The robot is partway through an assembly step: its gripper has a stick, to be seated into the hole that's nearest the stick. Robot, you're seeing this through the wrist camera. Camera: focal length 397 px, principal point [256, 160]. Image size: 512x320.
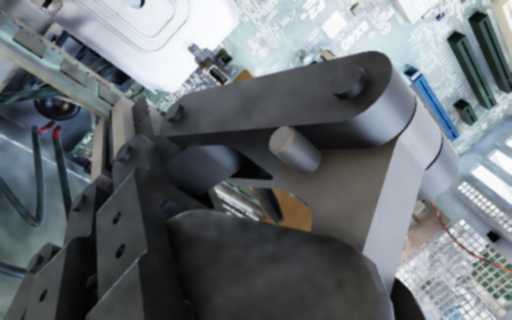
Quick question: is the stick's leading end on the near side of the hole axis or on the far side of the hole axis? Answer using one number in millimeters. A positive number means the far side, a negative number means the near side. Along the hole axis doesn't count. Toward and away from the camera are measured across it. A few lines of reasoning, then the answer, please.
Leading end at [255, 198], hole at [266, 196]
Gap along the axis ≈ 2.6 mm
Pushed straight in, it lands at [259, 200]
Its miss has a component of 3.5 px to the far side
Scale that way ≈ 1.38 px/mm
Offset = 3.5 / 1.38 = 2.5 mm
=> 2.5
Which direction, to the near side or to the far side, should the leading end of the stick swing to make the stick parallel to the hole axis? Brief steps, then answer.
Leading end at [255, 198]
50 mm back along its center line: [173, 144]
If it were straight, that would be at [175, 145]
The difference has a component of 1.7 px to the far side
At about 1.12 px/mm, that's 1.7 / 1.12 = 1.5 mm
Its tail end leans asin(1.5 / 50) = 2° that way, so its leading end points to the near side
=> far side
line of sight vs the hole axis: 49 degrees
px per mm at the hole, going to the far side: 1.4
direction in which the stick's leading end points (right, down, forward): [0.65, 0.49, 0.57]
